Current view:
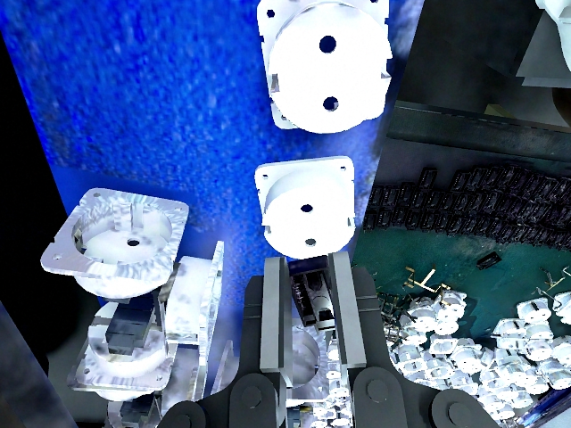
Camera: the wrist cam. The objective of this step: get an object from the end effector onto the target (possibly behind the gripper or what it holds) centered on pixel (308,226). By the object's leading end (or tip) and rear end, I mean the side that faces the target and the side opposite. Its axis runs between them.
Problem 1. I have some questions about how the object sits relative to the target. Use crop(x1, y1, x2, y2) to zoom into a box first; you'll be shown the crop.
crop(180, 140, 430, 390)
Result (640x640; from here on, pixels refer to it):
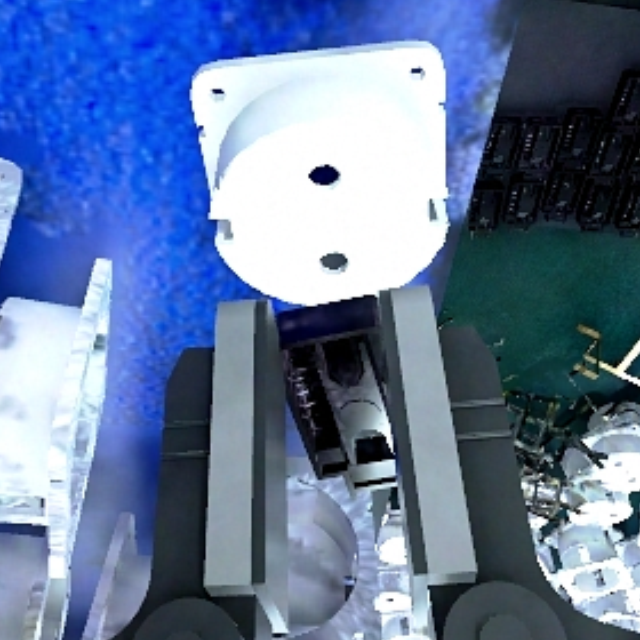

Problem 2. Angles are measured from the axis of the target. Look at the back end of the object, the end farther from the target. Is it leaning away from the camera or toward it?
Toward it

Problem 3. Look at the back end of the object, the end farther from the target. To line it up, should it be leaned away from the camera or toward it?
Away

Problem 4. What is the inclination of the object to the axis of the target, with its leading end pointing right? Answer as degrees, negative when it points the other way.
+1

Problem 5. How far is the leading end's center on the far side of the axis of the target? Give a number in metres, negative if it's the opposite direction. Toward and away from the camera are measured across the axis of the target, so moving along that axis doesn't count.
+0.0116

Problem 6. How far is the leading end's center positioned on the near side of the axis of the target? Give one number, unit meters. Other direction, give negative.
-0.0116

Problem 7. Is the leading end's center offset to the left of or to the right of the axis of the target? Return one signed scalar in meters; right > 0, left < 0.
+0.0015

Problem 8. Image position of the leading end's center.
(351, 382)

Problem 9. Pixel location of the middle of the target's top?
(329, 222)

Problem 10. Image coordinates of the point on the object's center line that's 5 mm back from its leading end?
(352, 406)

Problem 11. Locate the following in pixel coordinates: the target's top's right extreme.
(451, 213)

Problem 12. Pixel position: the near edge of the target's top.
(321, 121)

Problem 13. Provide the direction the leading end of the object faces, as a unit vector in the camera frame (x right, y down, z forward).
[0.04, -0.54, 0.84]

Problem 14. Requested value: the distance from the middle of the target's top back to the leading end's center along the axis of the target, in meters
0.0259 m

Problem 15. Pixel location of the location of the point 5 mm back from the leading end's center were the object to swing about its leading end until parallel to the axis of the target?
(353, 407)

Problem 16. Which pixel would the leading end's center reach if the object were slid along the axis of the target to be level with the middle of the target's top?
(341, 271)

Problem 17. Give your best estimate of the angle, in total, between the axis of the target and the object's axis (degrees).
5 degrees
